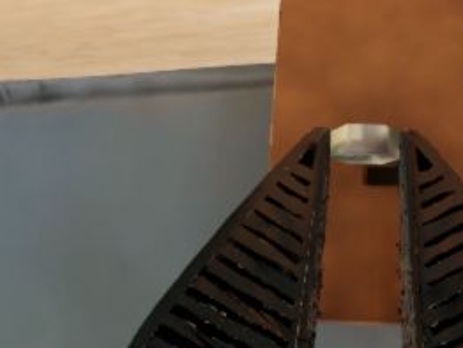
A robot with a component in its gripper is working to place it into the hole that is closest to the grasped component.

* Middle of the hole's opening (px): [390, 172]
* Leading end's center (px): [364, 151]
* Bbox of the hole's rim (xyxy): [362, 160, 419, 185]
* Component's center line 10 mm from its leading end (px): [365, 139]
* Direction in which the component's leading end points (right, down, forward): [0.02, 0.28, 0.96]
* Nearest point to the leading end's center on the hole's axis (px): [368, 134]
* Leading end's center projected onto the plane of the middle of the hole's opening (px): [387, 186]
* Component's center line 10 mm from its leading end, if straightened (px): [355, 137]
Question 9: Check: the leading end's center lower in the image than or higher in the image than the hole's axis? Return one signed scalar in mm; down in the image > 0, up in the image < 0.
+3.5
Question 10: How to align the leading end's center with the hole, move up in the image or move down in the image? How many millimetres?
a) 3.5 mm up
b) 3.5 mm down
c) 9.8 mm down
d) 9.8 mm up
a
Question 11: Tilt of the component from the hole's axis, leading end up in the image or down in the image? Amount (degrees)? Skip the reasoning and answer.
Up, 1.9°
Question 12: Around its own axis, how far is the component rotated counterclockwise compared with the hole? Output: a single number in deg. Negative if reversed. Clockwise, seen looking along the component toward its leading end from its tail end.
0.0
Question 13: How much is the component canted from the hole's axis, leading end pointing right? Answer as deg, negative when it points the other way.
-10.7
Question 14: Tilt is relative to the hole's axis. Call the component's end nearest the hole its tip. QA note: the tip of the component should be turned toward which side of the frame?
Right
